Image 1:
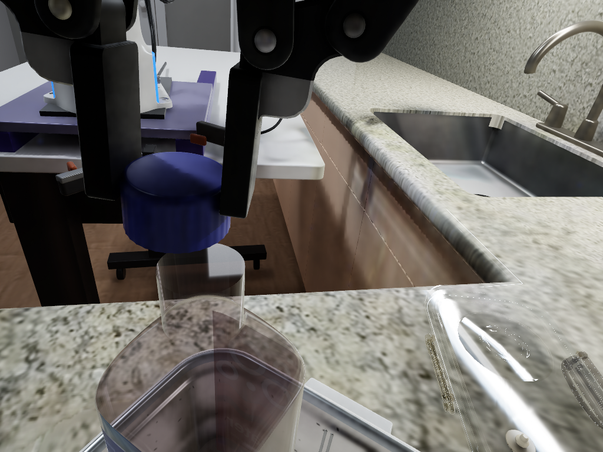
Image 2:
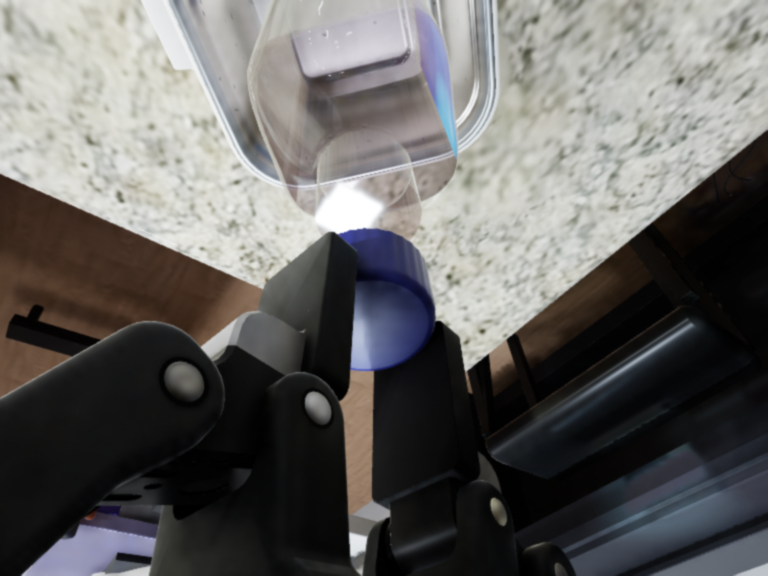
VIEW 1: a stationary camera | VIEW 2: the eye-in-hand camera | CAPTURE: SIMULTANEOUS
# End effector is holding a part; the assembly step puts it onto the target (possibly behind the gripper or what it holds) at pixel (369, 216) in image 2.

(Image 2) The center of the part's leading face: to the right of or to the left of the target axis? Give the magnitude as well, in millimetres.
Left, 2.1 mm
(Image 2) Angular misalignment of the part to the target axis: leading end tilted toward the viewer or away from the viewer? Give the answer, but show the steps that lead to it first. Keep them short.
Leading end at (366, 282)
10 mm back along its center line: (368, 308)
If it were straight, that would be at (368, 310)
The difference has a component of 2.4 px toward the viewer
At about 3.08 px/mm, that's 2.4 / 3.08 = 0.8 mm
Its tail end leans asin(0.8 / 10) = 5° that way, so its leading end points away from the viewer
Final answer: Away
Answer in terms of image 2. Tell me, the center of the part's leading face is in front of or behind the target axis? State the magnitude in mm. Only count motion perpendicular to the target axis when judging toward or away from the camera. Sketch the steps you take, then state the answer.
Image 2: leading end at (366, 282), target at (369, 216)
Image 1: leading end at (178, 221), target at (201, 266)
Let g be the gap along the axis, d the offset away from image 2's camera, and s the offset to the right in image 2
s ≈ -2.1 mm
In image 2 it looks 15.8 mm out along the axis: 0.56 g + 0.83 d + 0.01 s = 15.8
In image 1 it looks 14.1 mm out along the axis: 0.8 g + 0.49 d - 0.36 s = 14.1
Solving: g = 8.5 mm, d = 13.3 mm
Final answer: Behind, 13.3 mm
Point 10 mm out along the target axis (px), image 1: (200, 238)
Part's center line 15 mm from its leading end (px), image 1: (177, 178)
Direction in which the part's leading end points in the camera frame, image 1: [-0.15, 0.82, 0.56]
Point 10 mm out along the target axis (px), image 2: (371, 241)
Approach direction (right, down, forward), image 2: [-0.08, -0.67, 0.74]
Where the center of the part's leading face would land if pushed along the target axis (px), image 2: (364, 260)
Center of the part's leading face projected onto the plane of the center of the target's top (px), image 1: (180, 244)
